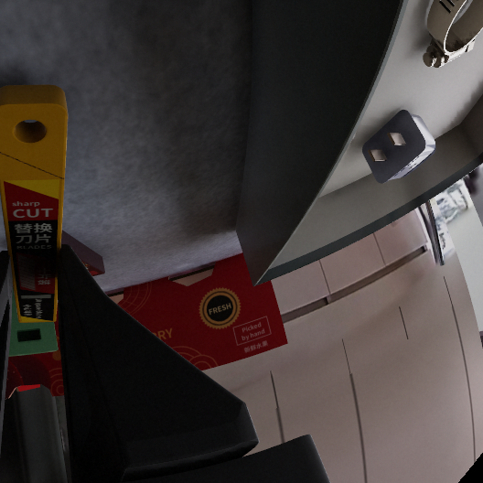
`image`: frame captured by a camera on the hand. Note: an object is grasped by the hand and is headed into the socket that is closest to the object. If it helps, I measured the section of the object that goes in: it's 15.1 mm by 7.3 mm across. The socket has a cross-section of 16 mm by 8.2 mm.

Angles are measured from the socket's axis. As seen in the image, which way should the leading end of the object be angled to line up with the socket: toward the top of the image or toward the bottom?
top
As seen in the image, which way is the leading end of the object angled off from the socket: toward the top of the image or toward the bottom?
bottom
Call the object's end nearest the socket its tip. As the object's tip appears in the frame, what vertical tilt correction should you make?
Tip tilted up
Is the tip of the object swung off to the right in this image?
Yes.
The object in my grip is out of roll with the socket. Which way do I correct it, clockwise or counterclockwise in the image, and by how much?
Counterclockwise, by 6°.
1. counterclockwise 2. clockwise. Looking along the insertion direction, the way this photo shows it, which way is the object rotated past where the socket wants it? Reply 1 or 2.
2
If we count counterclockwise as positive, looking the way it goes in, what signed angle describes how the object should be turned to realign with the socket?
6°
